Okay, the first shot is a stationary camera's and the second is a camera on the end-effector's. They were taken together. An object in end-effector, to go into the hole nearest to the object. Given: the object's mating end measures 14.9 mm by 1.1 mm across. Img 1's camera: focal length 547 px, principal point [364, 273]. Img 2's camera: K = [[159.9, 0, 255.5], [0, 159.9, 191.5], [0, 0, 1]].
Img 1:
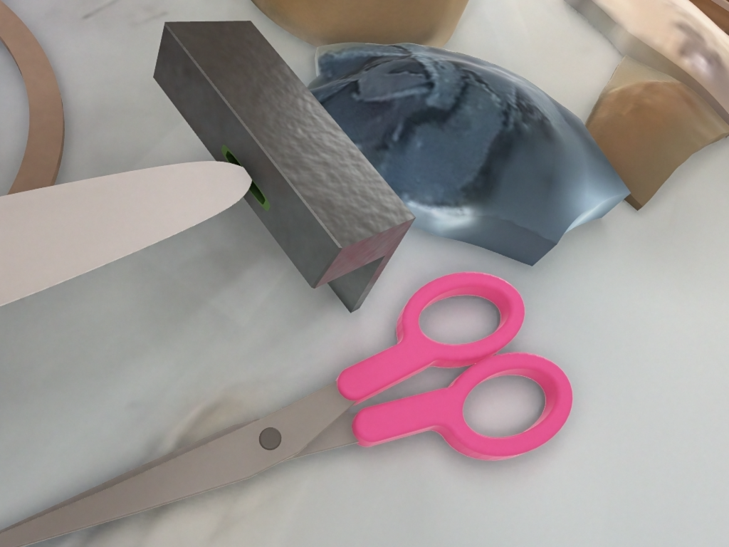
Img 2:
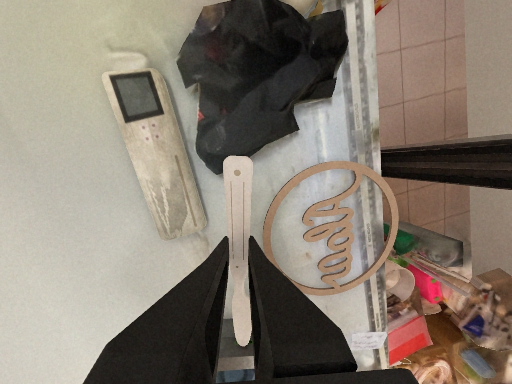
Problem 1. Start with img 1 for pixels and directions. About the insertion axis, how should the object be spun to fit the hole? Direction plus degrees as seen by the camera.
CCW 8°

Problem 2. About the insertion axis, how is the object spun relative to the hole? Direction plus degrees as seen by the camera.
CW 8°

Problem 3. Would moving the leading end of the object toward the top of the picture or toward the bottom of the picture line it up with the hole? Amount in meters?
down, 0.0006 m

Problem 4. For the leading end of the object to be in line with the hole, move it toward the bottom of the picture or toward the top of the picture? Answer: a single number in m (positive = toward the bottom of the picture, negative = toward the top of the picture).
+0.0006

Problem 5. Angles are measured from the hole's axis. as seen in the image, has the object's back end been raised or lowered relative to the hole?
it's been lowered.

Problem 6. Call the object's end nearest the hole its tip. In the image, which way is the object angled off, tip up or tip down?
Tip up

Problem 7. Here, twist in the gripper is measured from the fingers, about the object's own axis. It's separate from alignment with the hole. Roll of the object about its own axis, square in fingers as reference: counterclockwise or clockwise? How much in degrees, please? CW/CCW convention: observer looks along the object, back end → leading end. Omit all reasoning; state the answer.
clockwise, 7°

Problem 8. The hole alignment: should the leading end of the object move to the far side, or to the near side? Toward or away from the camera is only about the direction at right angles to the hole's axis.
far side

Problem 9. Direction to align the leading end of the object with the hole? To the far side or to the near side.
far side

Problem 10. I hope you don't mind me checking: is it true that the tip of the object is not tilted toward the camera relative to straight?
Yes
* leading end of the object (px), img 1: [246, 174]
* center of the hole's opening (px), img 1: [245, 177]
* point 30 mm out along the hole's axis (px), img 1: [126, 207]
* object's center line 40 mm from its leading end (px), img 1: [78, 225]
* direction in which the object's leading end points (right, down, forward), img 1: [0.63, -0.36, 0.69]
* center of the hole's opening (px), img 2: [244, 342]
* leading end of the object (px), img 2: [242, 345]
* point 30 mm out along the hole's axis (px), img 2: [246, 325]
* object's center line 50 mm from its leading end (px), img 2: [242, 316]
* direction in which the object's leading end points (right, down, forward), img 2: [-0.03, 0.91, 0.40]
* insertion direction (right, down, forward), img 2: [-0.09, 0.91, 0.40]
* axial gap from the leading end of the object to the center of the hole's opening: 0.0019 m
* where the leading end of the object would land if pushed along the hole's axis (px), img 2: [242, 346]
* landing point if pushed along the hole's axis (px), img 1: [253, 172]
